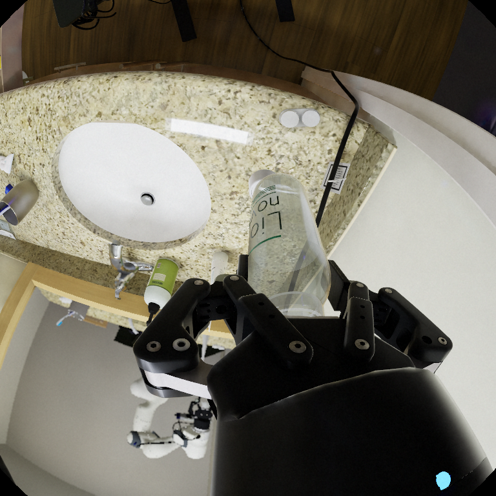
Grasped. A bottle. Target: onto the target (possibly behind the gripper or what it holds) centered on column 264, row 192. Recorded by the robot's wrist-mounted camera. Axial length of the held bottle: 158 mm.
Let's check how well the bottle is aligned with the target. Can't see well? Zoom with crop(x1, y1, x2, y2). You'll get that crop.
crop(180, 130, 330, 280)
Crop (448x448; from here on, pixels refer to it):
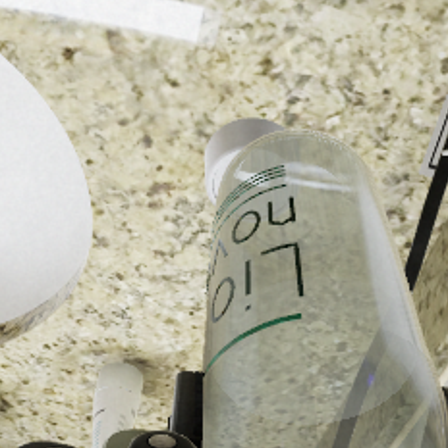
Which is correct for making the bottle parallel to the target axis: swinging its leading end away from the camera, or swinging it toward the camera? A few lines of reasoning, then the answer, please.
If it were straight, the bottle would be seen about 34° from end-on
It's seen about 32° from end-on
Its back end leans 34 - 32 = 2° toward the camera, so its leading end points away from the camera
So: toward
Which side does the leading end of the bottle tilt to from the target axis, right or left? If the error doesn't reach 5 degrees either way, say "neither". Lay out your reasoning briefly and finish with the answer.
Leading end at (296, 196)
50 mm back along its center line: (307, 285)
If it were straight, that would be at (305, 289)
The difference has a component of 2.3 px right
At about 3.39 px/mm, that's 2.3 / 3.39 = 0.7 mm
Its back end leans asin(0.7 / 50) = 1° that way, so its leading end points left
So: neither
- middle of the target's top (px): (253, 186)
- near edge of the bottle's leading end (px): (294, 127)
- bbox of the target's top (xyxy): [207, 147, 298, 223]
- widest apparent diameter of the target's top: 92 px
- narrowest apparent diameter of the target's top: 75 px
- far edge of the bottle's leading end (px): (298, 257)
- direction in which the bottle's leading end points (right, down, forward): [0.04, -0.71, 0.71]
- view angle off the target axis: 33 degrees
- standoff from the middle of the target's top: 5.8 mm
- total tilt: 2 degrees
